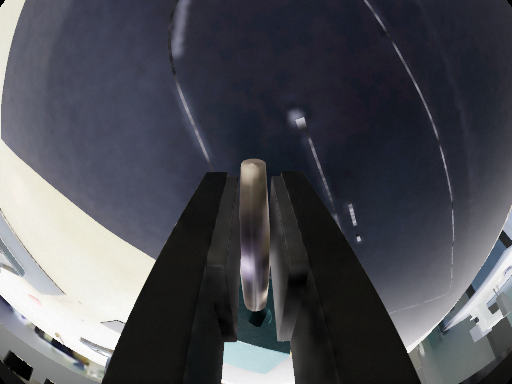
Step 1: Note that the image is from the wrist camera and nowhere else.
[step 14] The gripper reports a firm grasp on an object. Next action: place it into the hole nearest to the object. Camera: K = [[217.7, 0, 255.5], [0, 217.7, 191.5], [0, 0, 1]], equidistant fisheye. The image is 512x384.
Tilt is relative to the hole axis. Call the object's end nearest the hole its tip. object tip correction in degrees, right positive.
-9
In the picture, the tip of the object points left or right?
right
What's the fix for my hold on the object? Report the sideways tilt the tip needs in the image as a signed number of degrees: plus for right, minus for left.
-9°
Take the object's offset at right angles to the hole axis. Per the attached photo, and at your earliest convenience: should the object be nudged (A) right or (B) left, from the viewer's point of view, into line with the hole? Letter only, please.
A
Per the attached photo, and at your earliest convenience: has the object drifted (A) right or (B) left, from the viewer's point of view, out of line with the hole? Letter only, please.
B
